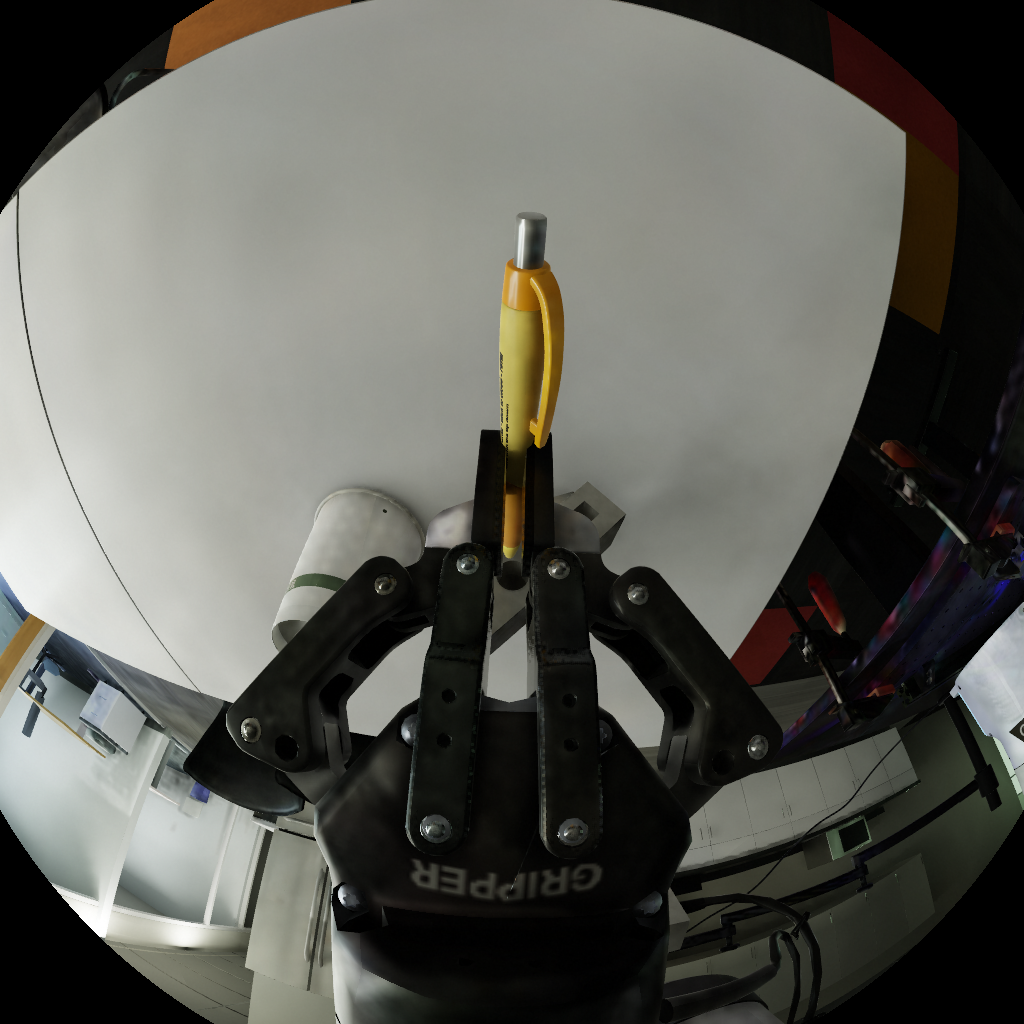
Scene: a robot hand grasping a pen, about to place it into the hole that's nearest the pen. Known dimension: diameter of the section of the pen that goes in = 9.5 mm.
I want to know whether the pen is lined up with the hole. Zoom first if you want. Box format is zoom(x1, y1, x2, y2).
zoom(460, 500, 570, 610)
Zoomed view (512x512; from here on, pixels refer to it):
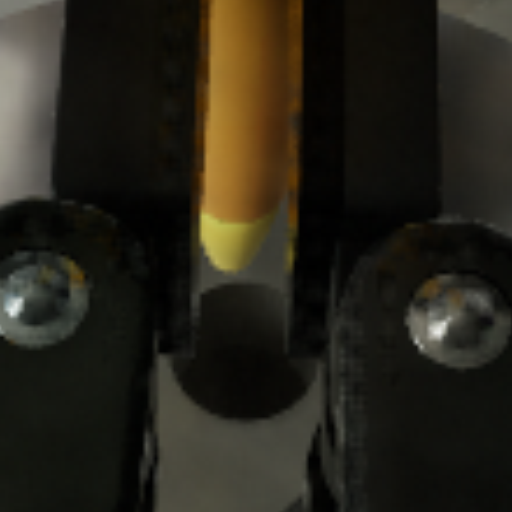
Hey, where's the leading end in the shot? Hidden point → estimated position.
[231, 252]
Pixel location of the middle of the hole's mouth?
[244, 350]
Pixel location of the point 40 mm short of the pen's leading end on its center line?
[246, 25]
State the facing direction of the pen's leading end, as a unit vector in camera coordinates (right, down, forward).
[-0.03, 0.52, 0.85]
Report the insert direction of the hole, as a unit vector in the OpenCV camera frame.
[-0.02, 0.52, 0.85]
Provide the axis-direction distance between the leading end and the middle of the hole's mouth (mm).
13.0 mm
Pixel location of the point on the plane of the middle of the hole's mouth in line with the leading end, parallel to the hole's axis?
[229, 308]
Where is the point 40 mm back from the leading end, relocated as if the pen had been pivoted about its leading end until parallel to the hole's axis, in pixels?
[240, 27]
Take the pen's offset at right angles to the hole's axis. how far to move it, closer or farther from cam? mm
closer, 4.5 mm
